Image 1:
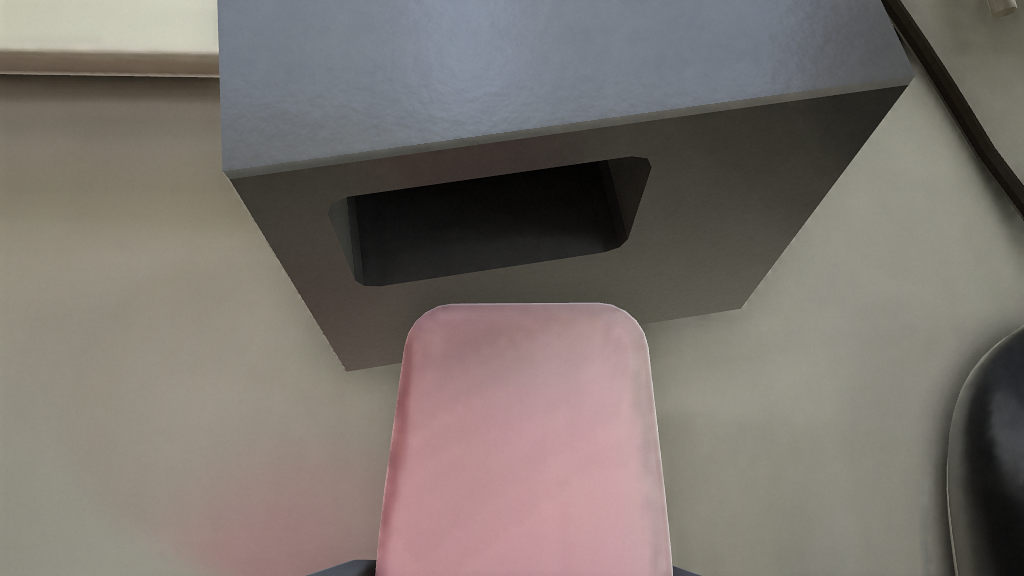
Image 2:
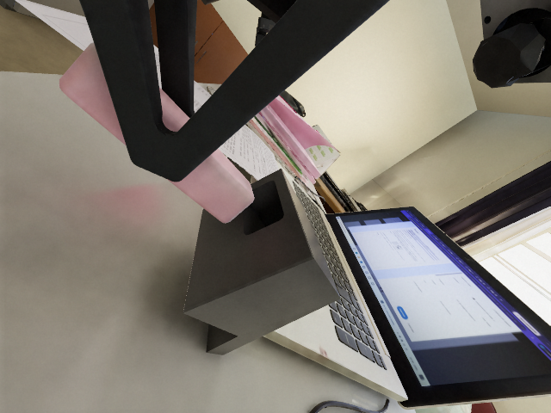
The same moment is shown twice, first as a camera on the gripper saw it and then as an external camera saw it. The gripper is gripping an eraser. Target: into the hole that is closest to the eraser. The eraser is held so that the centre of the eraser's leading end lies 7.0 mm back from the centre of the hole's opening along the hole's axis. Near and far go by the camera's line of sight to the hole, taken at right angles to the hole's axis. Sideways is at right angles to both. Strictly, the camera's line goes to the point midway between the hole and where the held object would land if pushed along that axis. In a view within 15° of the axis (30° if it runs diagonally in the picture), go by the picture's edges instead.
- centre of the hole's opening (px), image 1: (492, 228)
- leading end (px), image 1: (530, 313)
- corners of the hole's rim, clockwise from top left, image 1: (321, 200), (656, 152), (625, 249), (359, 289)
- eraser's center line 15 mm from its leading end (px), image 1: (530, 468)
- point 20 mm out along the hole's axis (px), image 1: (530, 431)
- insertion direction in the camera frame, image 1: [-0.17, -0.91, 0.39]
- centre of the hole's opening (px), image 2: (260, 205)
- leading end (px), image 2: (240, 204)
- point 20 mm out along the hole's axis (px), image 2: (235, 172)
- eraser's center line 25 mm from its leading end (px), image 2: (194, 160)
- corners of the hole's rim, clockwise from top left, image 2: (242, 195), (274, 178), (285, 217), (244, 237)
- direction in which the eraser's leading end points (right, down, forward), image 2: [0.62, 0.65, 0.44]
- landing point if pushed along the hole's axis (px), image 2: (249, 214)
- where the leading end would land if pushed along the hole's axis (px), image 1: (518, 251)
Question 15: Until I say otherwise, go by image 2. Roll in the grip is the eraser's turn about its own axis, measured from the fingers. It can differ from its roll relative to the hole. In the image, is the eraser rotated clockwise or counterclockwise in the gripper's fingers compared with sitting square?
counterclockwise
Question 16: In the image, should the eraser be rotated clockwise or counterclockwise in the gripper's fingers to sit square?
clockwise
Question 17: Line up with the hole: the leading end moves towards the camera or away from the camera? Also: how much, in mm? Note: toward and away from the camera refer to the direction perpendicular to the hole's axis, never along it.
0 mm
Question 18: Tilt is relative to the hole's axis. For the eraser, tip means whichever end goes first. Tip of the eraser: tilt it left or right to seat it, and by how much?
Left by 7°
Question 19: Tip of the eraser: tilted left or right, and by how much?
Right by 7°
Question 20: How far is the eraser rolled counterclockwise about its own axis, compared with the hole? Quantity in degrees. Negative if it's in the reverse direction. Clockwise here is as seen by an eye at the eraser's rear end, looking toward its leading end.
11
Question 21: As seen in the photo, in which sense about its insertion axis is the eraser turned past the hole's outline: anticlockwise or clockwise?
anticlockwise
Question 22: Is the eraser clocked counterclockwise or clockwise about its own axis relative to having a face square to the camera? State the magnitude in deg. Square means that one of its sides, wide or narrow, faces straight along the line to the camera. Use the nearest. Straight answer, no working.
15 degrees clockwise
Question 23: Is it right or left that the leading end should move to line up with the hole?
right
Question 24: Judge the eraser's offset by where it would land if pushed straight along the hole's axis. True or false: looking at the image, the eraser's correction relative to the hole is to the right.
True
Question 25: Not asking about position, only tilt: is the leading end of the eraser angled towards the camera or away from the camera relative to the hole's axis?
towards
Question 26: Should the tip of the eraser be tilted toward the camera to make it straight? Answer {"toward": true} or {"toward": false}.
{"toward": false}
